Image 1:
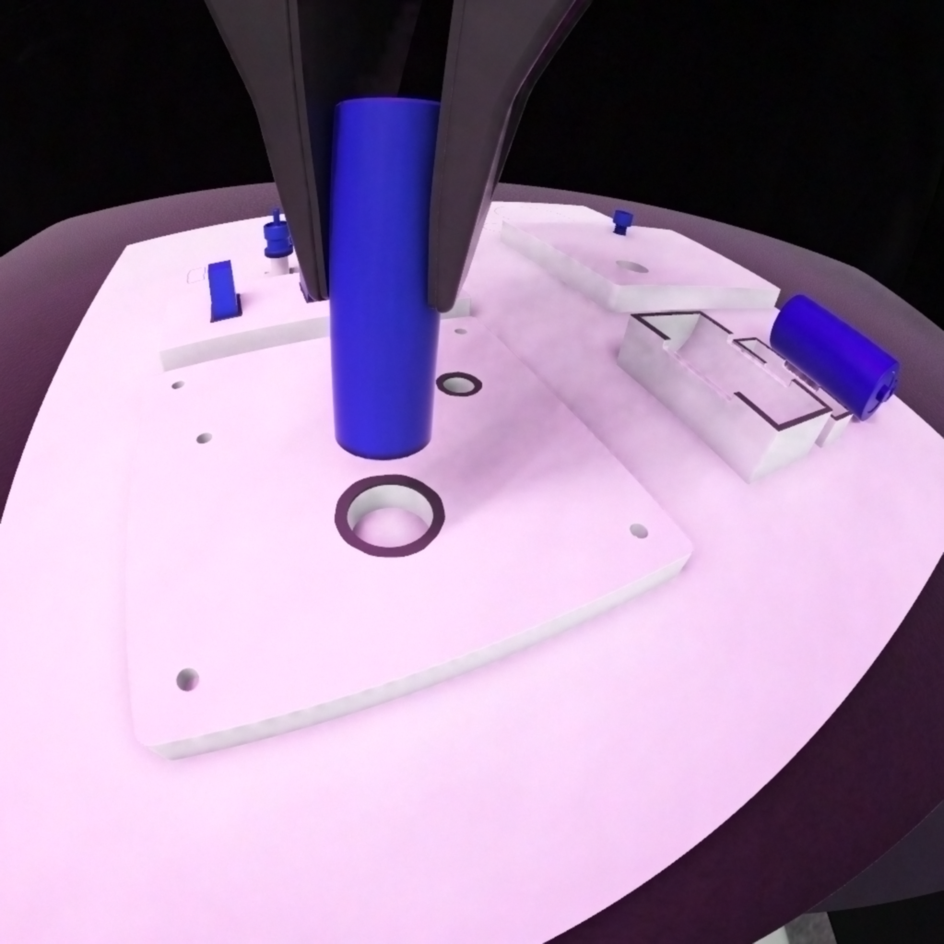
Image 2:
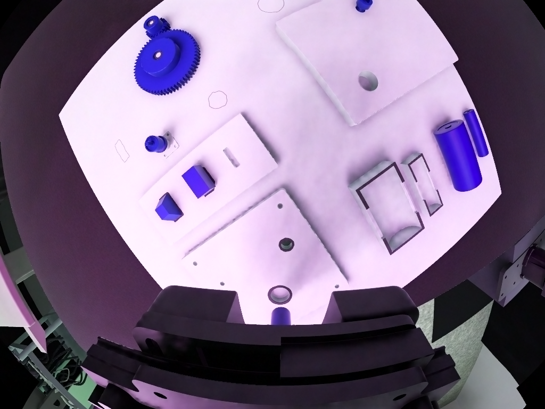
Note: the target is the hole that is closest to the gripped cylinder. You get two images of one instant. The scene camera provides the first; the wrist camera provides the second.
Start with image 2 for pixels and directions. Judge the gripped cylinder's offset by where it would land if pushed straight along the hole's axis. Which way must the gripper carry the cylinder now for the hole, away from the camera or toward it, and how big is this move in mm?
Toward the camera, 3.6 mm.

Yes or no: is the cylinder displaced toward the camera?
No

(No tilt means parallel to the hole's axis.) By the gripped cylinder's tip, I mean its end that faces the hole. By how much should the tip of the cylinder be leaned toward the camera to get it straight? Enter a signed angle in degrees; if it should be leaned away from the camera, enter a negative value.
7°

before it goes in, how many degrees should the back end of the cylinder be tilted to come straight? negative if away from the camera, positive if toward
-7°
